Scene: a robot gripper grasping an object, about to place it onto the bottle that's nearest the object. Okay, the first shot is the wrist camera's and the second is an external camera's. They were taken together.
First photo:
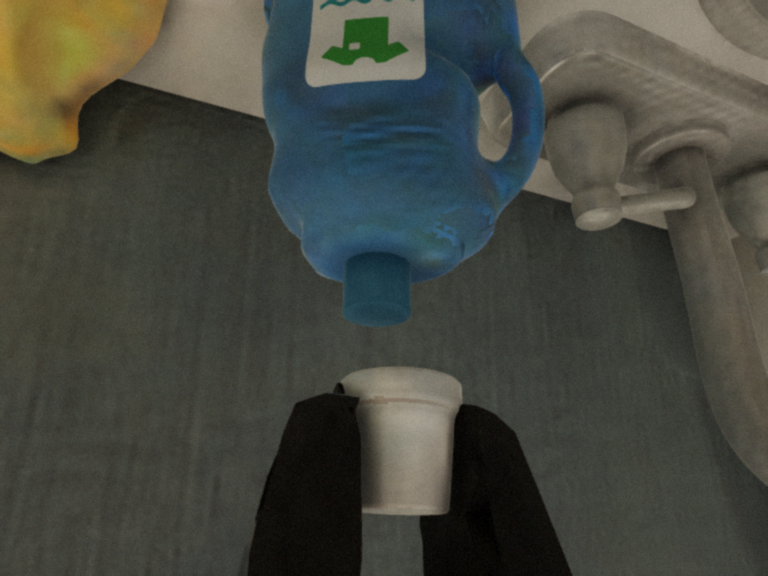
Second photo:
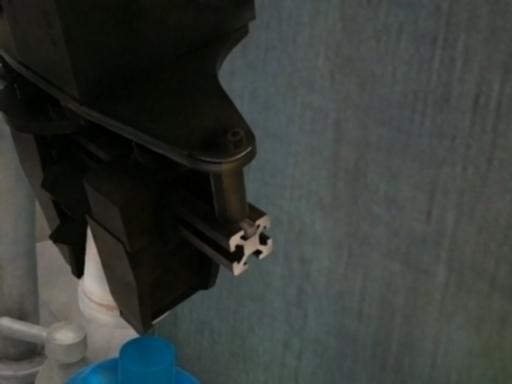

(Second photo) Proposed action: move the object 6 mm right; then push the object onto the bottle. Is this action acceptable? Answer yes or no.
No. Swing the object's back end 3.5° away from the camera, pivoting on its leading end. Then make that move, and push it straight on.
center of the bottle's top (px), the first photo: (376, 316)
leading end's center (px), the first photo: (400, 385)
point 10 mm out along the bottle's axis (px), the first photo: (376, 359)
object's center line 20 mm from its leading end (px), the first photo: (398, 488)
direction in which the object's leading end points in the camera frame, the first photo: [0.03, -0.89, 0.46]
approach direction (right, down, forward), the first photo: [0.02, -0.92, 0.40]
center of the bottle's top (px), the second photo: (147, 351)
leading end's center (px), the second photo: (126, 300)
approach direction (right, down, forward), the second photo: [-0.09, 0.90, 0.43]
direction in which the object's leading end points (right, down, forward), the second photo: [-0.07, 0.87, 0.49]
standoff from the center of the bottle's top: 16 mm
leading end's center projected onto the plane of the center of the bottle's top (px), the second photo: (125, 349)
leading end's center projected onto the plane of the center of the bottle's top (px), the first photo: (400, 312)
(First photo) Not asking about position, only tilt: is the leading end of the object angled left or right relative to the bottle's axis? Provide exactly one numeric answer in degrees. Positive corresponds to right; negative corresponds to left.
+1.0
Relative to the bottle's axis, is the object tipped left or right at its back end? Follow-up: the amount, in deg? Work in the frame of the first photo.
left, 1.0°
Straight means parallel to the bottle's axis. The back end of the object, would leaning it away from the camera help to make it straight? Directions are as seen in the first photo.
Yes
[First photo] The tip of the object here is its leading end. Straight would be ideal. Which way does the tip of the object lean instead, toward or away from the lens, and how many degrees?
Away from the lens, 3.6°
